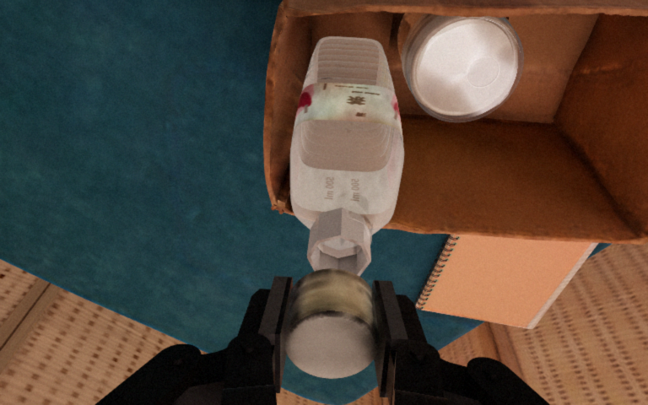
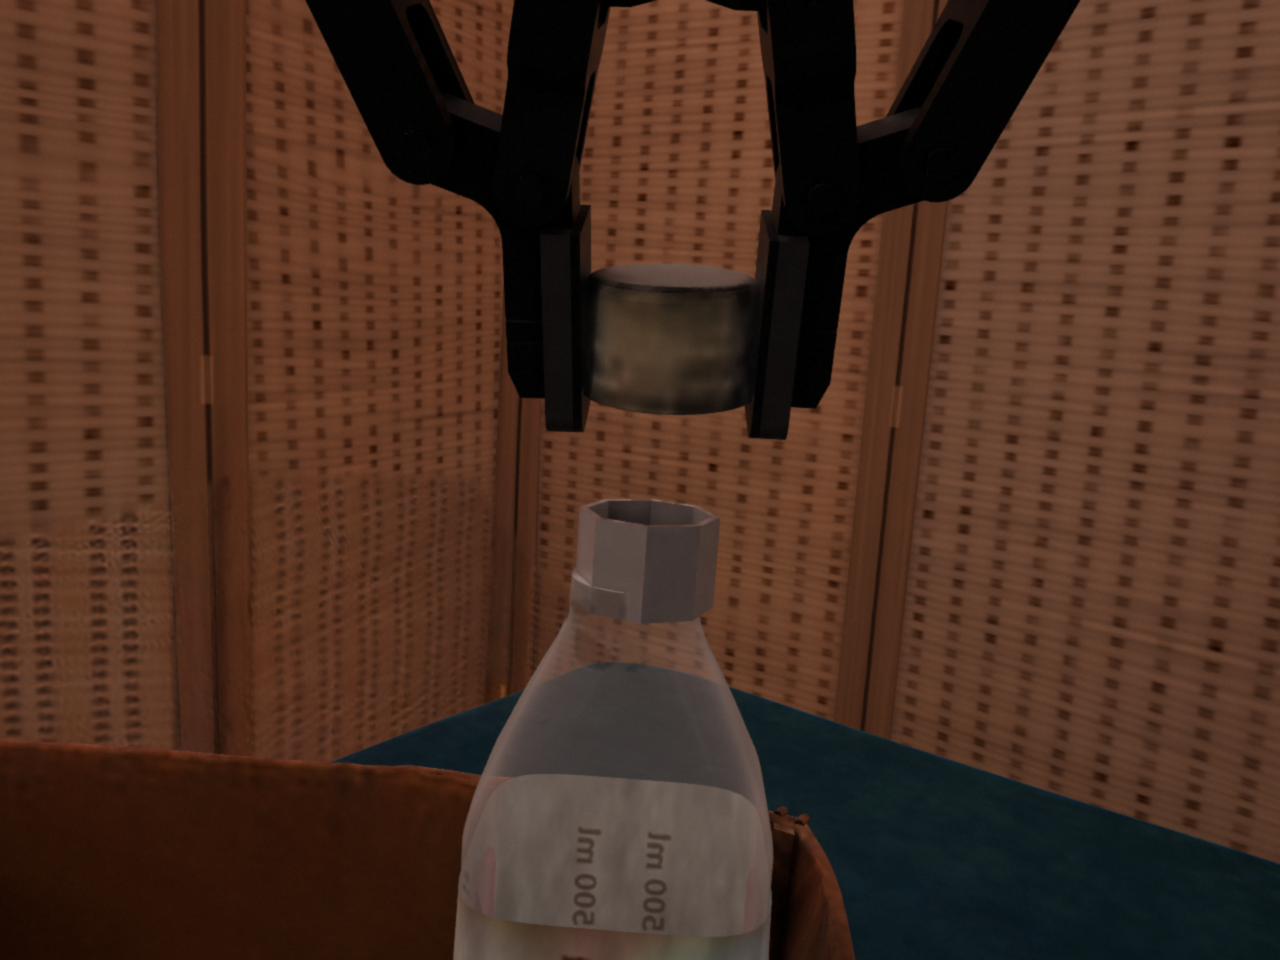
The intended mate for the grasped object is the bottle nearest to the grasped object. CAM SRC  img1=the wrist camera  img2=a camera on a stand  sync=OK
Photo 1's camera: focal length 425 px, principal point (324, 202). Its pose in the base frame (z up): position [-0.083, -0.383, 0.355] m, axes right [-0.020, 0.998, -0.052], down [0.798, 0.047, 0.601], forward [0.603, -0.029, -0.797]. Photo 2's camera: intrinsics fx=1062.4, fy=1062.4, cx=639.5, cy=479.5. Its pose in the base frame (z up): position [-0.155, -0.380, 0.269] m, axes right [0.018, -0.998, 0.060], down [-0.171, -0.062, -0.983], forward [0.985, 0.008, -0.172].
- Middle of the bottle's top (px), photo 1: (338, 259)
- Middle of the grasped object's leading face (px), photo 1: (331, 303)
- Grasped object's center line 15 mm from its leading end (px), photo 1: (331, 333)
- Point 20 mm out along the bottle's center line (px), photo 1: (337, 296)
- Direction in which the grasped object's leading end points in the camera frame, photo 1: [0.02, -0.46, 0.89]
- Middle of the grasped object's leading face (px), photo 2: (668, 391)
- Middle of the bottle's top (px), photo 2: (649, 511)
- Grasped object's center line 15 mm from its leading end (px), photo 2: (671, 310)
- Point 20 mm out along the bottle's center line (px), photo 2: (656, 406)
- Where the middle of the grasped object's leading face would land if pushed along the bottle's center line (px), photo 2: (660, 511)
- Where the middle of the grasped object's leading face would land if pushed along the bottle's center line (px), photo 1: (333, 260)
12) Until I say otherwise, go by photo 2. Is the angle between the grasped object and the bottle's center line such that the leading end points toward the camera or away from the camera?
Away
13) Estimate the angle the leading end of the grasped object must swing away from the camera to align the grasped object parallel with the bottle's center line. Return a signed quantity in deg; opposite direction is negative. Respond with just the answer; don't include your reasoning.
-10
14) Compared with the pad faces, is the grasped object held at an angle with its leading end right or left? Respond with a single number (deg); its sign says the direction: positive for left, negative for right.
0
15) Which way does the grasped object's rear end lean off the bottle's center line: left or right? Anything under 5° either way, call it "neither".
neither
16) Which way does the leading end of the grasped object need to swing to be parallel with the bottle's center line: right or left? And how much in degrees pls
2° left
